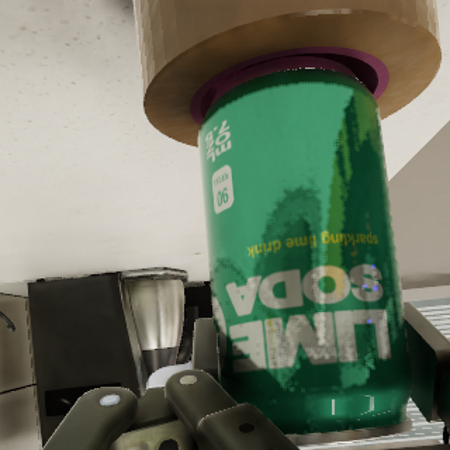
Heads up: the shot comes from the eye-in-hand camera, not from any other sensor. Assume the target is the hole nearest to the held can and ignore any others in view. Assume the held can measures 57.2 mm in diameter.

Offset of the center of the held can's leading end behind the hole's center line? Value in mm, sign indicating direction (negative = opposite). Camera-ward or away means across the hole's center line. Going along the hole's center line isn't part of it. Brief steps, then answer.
Leading end at x=283, y=101, hole at x=287, y=101
Gap along the axis ≈ 2.3 mm
Pushed straight in, it lands at x=282, y=94
Its miss has a component of 7.4 px toward the viewer
Scale that way ≈ 1.32 px/mm
Offset = 7.4 / 1.32 = 5.6 mm
Answer: -5.6

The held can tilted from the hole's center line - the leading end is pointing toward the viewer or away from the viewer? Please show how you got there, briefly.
If it were straight, the held can would be seen about 67° from end-on
It's seen about 61° from end-on
Its rear end leans 67 - 61 = 6° toward the viewer, so its leading end points away from the viewer
Answer: Away

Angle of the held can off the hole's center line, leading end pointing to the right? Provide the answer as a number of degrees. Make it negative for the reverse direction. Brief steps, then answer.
Leading end at x=283, y=101
50 mm back along its center line: x=299, y=252
If it were straight, that would be at x=298, y=255
The difference has a component of 1.4 px to the right
At about 3.19 px/mm, that's 1.4 / 3.19 = 0.4 mm
Its rear end leans asin(0.4 / 50) = 0° that way
Answer: 0

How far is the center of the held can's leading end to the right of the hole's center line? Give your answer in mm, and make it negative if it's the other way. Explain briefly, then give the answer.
Leading end at x=283, y=101, hole at x=287, y=101
Gap along the axis ≈ 2.3 mm
Pushed straight in, it lands at x=282, y=94
Its miss has a component of 3.8 px to the left
Scale that way ≈ 3.1 px/mm
Offset = 3.8 / 3.1 = 1.2 mm
Answer: -1.2
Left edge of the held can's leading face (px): x=211, y=114
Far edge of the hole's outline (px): x=289, y=133
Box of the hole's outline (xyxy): [199, 53, 377, 135]
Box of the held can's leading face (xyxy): [210, 54, 358, 136]
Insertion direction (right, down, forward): [-0.10, -1.00, 0.00]
